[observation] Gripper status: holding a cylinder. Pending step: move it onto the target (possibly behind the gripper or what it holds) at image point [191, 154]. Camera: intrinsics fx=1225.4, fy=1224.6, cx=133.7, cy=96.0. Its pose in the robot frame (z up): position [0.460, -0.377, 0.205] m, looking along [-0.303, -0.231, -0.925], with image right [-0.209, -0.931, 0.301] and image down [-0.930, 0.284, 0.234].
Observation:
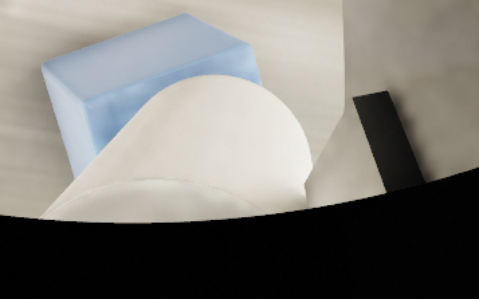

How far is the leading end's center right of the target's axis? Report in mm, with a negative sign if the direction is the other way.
0
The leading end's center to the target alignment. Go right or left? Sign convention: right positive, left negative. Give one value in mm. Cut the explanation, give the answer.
0
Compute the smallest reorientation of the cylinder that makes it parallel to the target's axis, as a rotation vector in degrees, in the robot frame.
[22, -13, 0]
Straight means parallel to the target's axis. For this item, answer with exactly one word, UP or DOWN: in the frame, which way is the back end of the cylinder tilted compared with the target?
UP
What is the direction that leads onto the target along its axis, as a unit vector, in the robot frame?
[0.00, 0.00, -1.00]
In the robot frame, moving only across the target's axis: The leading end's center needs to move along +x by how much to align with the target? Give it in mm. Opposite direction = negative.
0
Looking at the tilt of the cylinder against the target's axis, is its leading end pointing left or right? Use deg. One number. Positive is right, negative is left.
24
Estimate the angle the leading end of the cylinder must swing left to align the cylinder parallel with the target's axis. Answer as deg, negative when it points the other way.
24
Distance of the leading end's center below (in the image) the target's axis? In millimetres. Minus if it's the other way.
0
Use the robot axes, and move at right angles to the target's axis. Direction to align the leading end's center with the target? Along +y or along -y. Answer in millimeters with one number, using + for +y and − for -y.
0
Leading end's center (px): (214, 169)
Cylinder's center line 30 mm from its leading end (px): (202, 209)
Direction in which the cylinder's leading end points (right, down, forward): [0.12, -0.11, 0.99]
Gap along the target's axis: 10 mm
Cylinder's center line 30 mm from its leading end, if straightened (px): (298, 237)
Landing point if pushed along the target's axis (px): (192, 151)
